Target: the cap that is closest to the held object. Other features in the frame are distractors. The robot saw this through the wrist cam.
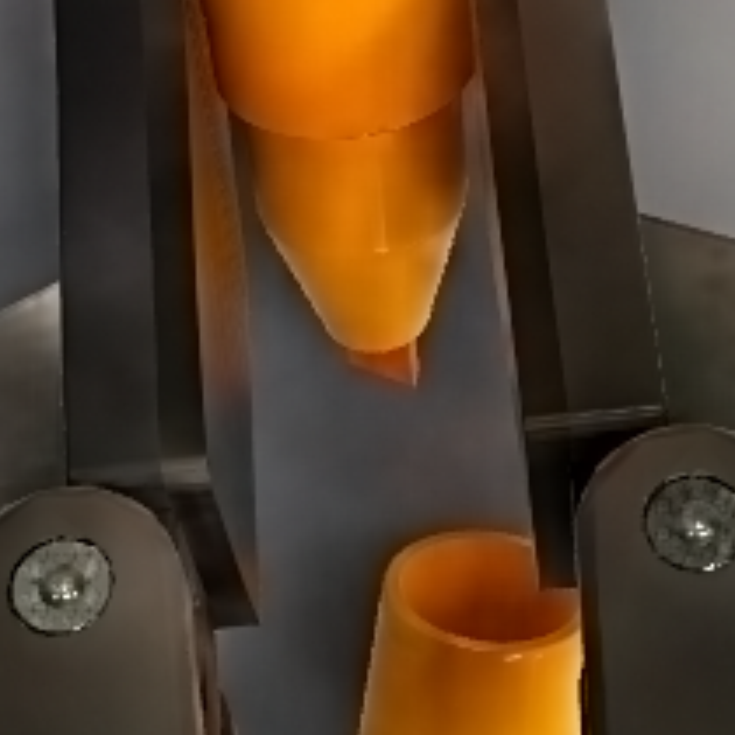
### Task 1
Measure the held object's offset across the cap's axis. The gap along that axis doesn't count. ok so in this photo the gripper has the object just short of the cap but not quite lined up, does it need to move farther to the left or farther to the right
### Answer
farther to the right

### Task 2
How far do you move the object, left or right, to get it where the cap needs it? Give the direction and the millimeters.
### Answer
8.7 mm right

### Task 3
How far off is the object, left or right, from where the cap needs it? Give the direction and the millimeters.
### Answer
8.7 mm left

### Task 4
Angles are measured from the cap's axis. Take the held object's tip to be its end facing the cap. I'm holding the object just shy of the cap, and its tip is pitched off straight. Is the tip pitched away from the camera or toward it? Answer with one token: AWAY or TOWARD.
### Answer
AWAY

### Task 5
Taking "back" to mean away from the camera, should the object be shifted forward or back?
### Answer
back

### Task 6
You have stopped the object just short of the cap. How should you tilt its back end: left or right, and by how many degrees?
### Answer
Right, 9°

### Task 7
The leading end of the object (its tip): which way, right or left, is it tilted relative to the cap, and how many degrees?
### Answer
Right, 9°

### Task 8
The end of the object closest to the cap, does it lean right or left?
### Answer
It leans right.
